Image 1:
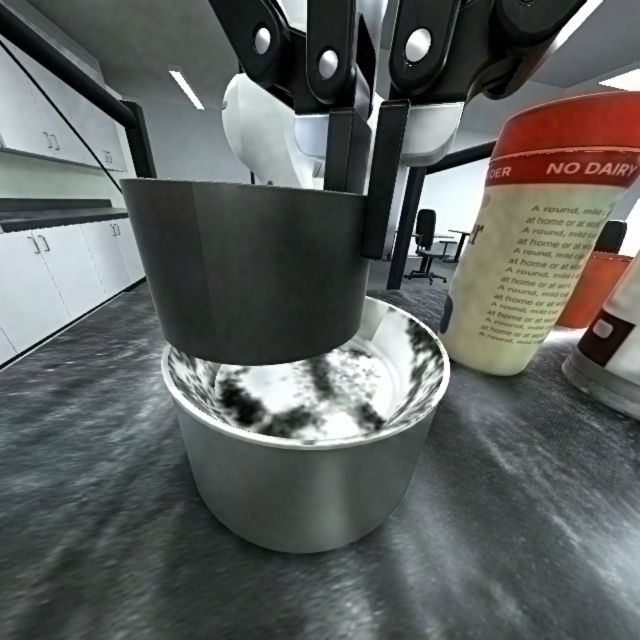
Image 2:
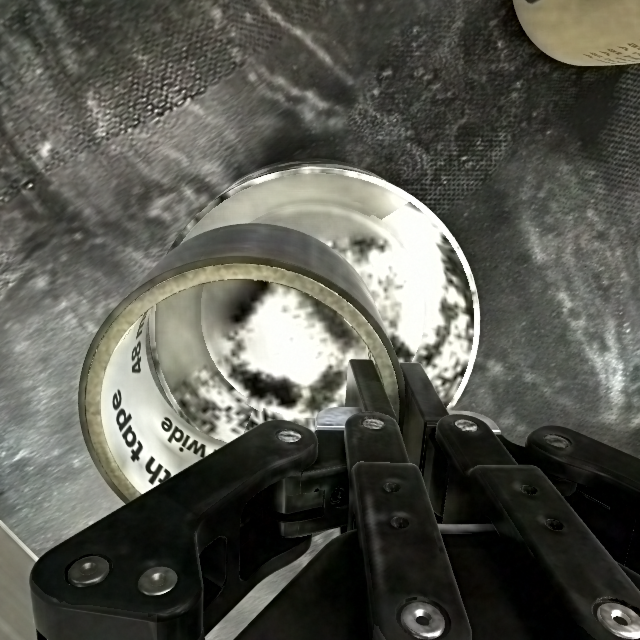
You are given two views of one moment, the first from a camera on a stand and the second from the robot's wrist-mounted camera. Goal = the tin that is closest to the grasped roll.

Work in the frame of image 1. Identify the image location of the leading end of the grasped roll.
(269, 308)
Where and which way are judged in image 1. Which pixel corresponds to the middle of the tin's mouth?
(310, 328)
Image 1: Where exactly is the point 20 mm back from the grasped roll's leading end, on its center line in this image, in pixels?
(267, 266)
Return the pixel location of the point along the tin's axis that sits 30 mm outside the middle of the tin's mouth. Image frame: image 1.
(313, 264)
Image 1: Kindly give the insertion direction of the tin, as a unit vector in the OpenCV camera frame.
[-0.06, 0.89, 0.45]
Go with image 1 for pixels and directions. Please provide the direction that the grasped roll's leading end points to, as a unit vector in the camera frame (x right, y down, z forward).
[-0.05, 0.89, 0.45]
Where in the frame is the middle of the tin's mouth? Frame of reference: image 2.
(316, 337)
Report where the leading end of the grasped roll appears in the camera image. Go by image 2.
(256, 349)
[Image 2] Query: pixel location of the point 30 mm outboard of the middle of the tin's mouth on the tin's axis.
(320, 370)
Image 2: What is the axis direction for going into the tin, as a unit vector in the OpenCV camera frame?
[-0.05, -0.31, 0.95]
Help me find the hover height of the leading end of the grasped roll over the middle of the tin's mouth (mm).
6.4
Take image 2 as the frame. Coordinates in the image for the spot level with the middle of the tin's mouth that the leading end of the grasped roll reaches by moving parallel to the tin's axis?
(257, 343)
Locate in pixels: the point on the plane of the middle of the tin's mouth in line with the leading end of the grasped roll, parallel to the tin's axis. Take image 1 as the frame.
(269, 320)
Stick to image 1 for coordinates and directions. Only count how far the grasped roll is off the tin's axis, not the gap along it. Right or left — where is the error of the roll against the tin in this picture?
Left
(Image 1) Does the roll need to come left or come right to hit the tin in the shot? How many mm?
Right, 19.3 mm
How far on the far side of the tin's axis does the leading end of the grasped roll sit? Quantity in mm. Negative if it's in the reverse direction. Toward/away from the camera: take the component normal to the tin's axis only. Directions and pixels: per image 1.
8.1
